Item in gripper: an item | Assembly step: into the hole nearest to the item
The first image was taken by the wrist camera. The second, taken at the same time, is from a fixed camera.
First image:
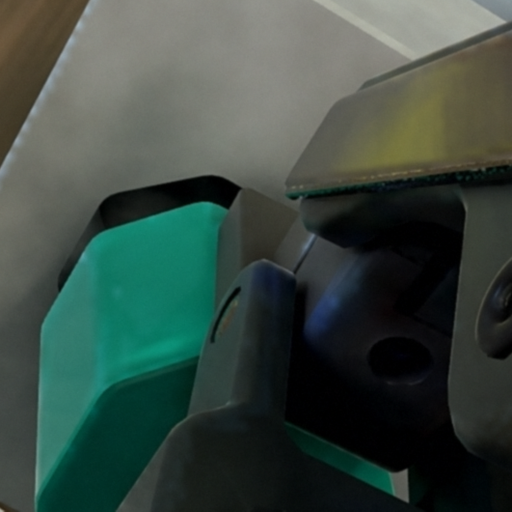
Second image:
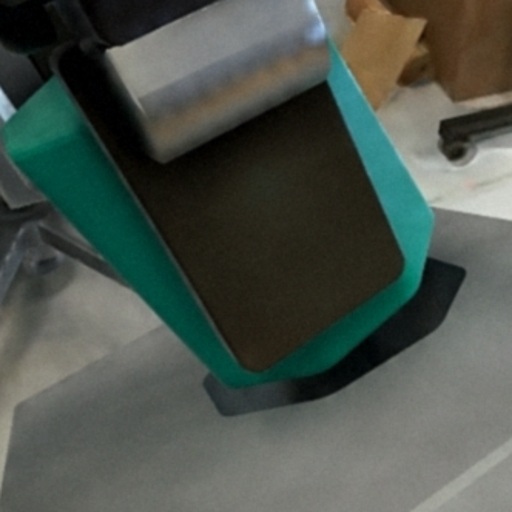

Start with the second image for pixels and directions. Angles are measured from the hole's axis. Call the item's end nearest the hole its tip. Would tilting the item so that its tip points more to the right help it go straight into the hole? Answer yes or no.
no

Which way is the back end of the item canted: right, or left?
It's canted left.

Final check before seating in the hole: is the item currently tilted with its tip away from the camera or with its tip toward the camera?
It is tilted with its tip 15° away from the camera.

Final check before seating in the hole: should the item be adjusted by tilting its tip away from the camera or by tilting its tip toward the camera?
It should be adjusted by tilting its tip 15° toward the camera.
